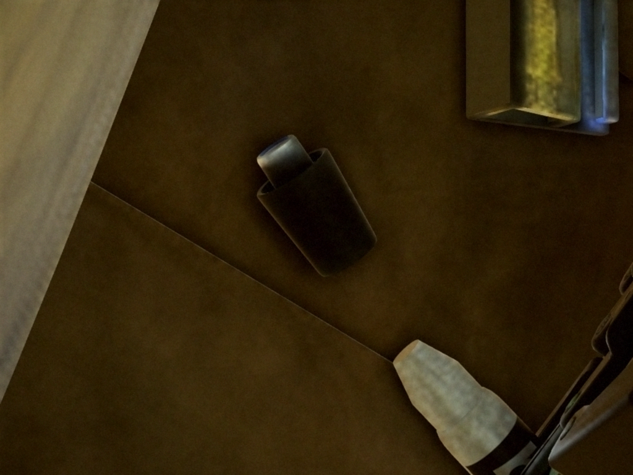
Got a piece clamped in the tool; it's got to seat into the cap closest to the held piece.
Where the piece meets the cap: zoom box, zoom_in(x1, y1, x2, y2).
zoom_in(220, 85, 610, 475)
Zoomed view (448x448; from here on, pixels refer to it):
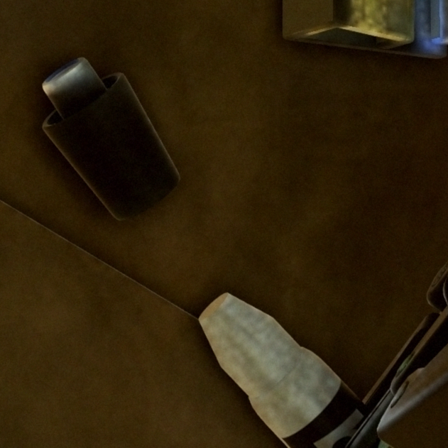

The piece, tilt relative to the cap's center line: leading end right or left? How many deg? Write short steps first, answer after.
Leading end at [213, 306]
30 mm back along its center line: [313, 412]
If it were straight, that would be at [292, 423]
The difference has a component of 23.8 px right
At about 4.93 px/mm, that's 23.8 / 4.93 = 4.8 mm
Its tail end leans asin(4.8 / 30) = 9° that way, so its leading end points left
Answer: left, 9 degrees

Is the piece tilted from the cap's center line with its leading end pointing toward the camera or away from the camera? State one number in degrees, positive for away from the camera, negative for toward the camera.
5

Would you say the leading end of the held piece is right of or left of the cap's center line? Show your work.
Leading end at [213, 306], cap at [147, 197]
Gap along the axis ≈ 26.6 mm
Pushed straight in, it lands at [140, 199]
Its miss has a component of 7.0 px left
Scale that way ≈ 5.08 px/mm
Offset = 7.0 / 5.08 = 1.4 mm
Answer: left

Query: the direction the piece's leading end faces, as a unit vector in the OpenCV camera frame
[-0.68, -0.72, -0.12]

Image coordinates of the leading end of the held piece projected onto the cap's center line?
[220, 304]
